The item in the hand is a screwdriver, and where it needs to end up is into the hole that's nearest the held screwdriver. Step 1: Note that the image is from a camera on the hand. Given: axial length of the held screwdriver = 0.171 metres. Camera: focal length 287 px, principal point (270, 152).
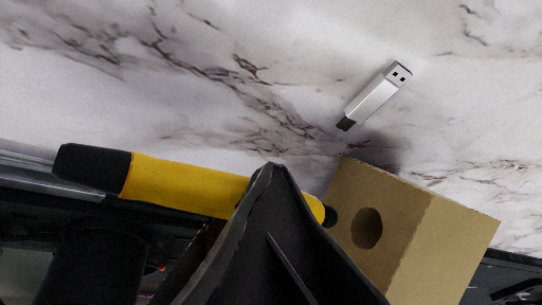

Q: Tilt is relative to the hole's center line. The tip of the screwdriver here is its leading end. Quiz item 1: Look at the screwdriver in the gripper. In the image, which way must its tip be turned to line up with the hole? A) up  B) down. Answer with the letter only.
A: B
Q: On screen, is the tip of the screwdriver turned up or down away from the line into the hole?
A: up
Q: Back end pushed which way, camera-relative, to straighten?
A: Away from the camera.
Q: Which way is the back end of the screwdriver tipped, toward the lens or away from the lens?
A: Toward the lens
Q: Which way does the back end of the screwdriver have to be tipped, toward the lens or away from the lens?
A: Away from the lens
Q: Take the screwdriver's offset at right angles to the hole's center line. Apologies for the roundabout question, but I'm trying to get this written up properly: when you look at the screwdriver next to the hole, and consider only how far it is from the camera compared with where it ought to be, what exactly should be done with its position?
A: Move it closer to the camera
